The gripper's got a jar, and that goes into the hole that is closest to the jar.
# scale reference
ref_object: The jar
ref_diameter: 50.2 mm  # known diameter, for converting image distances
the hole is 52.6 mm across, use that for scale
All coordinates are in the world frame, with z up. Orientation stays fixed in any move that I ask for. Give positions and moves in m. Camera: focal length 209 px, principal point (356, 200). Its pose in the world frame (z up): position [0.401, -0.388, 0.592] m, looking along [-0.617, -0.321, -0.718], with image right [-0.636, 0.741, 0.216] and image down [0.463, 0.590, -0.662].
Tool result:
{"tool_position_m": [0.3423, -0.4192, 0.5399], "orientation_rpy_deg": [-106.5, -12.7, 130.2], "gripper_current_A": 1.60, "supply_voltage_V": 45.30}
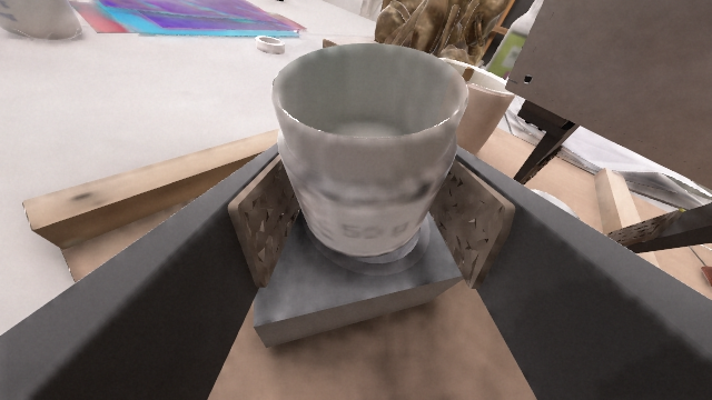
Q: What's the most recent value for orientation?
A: [-106.5, -12.7, 130.2]

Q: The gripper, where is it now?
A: [0.3423, -0.4192, 0.5399]

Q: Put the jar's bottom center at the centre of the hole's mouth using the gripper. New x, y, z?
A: [0.3363, -0.4178, 0.5298]
